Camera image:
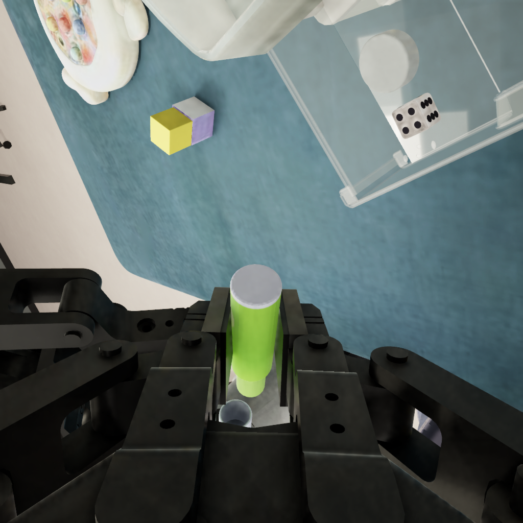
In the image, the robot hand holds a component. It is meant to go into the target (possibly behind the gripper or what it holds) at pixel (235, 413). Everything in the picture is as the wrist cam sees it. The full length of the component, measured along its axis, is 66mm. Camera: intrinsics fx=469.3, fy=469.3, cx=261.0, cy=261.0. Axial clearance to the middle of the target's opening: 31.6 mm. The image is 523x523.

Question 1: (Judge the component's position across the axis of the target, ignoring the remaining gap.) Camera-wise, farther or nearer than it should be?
Nearer

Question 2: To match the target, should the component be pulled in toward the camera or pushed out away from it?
Pushed out

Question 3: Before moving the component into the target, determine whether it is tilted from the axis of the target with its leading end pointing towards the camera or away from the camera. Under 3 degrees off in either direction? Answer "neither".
Away

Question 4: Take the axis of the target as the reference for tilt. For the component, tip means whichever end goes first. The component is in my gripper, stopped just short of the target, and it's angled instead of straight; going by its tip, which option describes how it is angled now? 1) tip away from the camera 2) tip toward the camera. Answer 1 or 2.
1
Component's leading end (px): (250, 383)
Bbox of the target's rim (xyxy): [221, 400, 249, 427]
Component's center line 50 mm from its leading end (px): (254, 314)
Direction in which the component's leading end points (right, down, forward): [-0.04, 0.63, 0.78]
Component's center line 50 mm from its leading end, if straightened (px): (257, 299)
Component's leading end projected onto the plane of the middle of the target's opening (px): (247, 422)
